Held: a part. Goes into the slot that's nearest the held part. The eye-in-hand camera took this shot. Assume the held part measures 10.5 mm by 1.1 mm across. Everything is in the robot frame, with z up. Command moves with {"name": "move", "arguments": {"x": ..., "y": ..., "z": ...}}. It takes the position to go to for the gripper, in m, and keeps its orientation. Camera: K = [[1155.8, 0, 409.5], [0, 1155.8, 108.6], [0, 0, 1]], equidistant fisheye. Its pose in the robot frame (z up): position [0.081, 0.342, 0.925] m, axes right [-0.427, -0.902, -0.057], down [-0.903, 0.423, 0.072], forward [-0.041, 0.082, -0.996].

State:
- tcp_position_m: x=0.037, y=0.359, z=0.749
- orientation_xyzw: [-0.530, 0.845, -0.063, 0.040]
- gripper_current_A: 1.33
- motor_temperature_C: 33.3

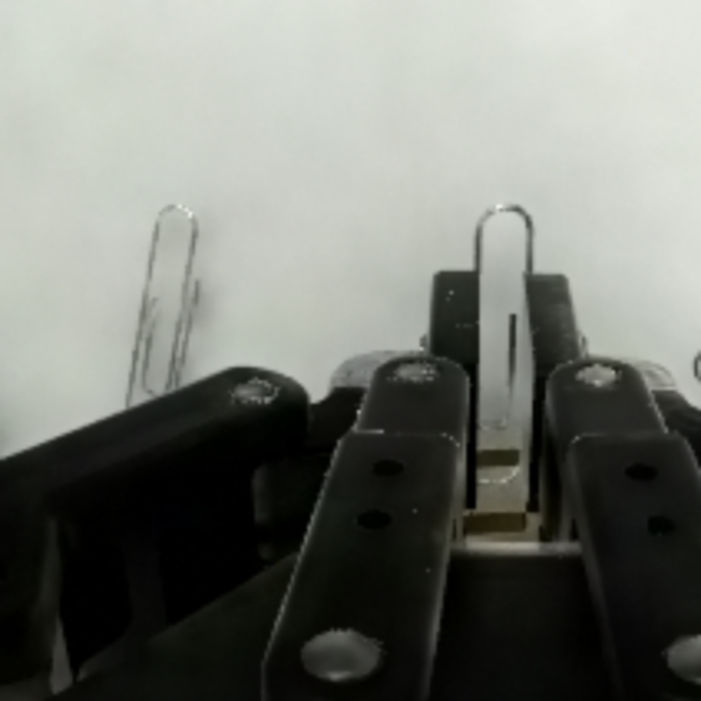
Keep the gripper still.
{"name": "move", "arguments": {"x": 0.037, "y": 0.359, "z": 0.749}}
